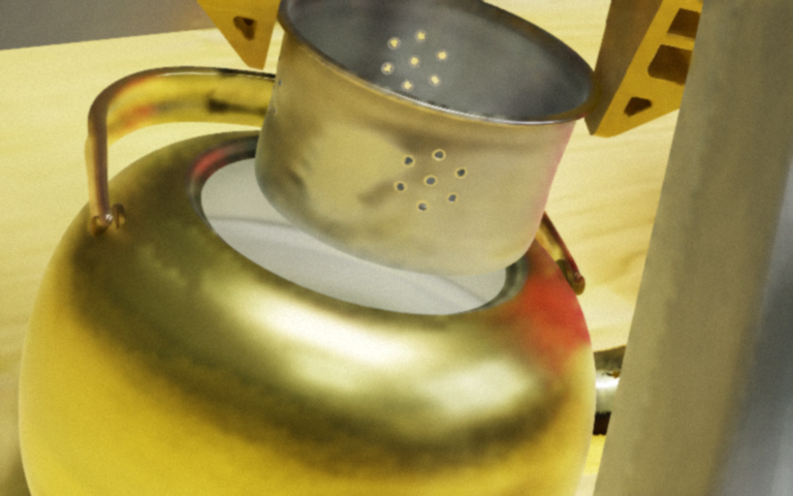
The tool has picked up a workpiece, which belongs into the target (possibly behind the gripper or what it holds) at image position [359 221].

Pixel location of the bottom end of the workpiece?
[389, 213]
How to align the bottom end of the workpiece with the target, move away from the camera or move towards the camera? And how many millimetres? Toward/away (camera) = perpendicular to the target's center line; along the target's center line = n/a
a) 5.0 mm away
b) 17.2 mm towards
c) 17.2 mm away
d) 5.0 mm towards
d
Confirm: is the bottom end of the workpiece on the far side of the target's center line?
Yes
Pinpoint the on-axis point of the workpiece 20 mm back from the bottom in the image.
[412, 135]
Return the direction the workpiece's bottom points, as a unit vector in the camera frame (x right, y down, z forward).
[-0.26, 0.86, 0.43]
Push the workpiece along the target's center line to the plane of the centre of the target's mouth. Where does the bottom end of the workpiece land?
[387, 219]
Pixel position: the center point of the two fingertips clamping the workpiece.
[424, 91]
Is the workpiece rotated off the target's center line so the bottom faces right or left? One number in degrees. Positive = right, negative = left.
0
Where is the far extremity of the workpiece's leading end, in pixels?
[404, 161]
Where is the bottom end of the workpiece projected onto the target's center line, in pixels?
[361, 214]
